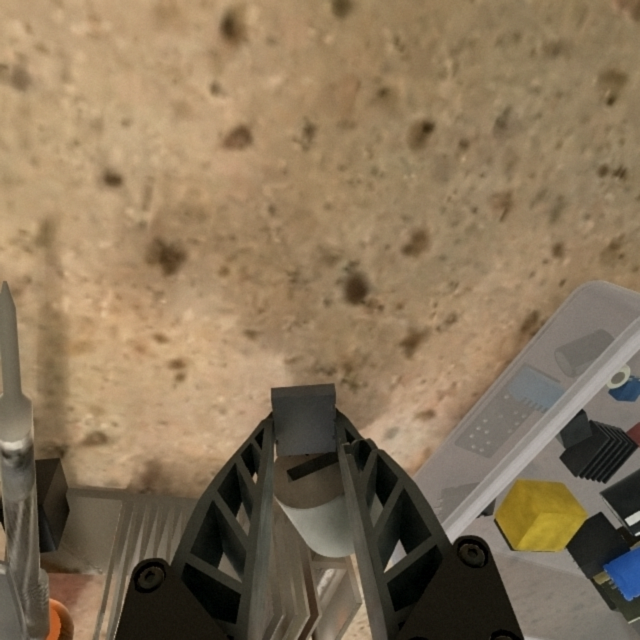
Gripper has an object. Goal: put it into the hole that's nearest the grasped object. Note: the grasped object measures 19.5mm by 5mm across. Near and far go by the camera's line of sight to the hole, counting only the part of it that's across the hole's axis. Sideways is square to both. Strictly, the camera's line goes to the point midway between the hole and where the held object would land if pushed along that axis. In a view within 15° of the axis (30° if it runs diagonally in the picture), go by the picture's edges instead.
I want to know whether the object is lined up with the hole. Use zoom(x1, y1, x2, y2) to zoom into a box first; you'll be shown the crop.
zoom(260, 360, 420, 520)
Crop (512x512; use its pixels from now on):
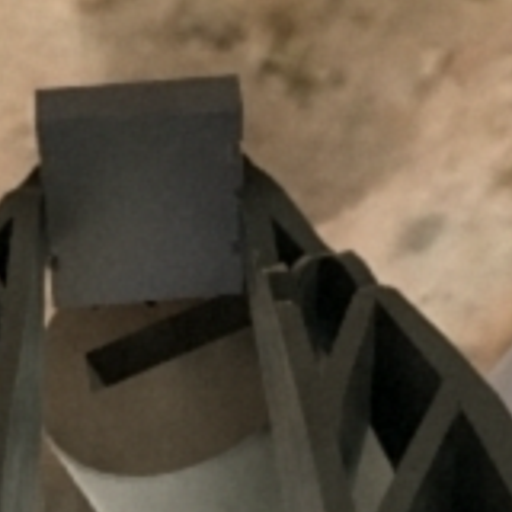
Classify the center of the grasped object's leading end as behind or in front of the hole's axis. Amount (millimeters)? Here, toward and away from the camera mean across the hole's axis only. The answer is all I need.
2.9 mm behind
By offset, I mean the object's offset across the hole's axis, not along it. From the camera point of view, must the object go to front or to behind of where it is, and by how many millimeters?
To front, 2.9 mm
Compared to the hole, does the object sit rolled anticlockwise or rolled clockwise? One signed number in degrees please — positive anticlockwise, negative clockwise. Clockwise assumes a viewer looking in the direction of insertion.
-6
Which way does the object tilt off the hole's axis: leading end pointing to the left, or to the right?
left
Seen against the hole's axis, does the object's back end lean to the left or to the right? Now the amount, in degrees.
18° right
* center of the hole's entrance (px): x=175, y=335
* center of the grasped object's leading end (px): x=147, y=303
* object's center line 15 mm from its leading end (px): x=142, y=200
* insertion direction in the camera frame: [0.36, 0.78, 0.52]
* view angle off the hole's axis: 44°
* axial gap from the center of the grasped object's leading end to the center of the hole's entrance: 3.2 mm
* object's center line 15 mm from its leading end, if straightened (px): x=90, y=208
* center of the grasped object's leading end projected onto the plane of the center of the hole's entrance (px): x=158, y=322
